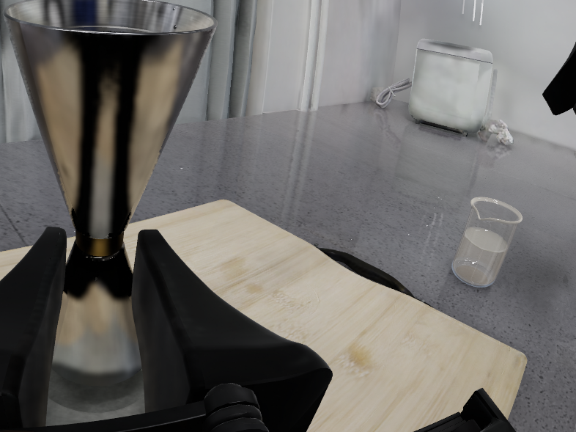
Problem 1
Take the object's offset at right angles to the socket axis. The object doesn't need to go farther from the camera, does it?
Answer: No, it doesn't.

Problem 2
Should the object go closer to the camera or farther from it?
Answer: Closer

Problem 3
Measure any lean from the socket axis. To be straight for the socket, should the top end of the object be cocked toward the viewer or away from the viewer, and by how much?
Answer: Away from the viewer, 10.2°

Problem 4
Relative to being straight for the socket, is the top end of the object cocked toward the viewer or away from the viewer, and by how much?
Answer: Toward the viewer, 10.2°
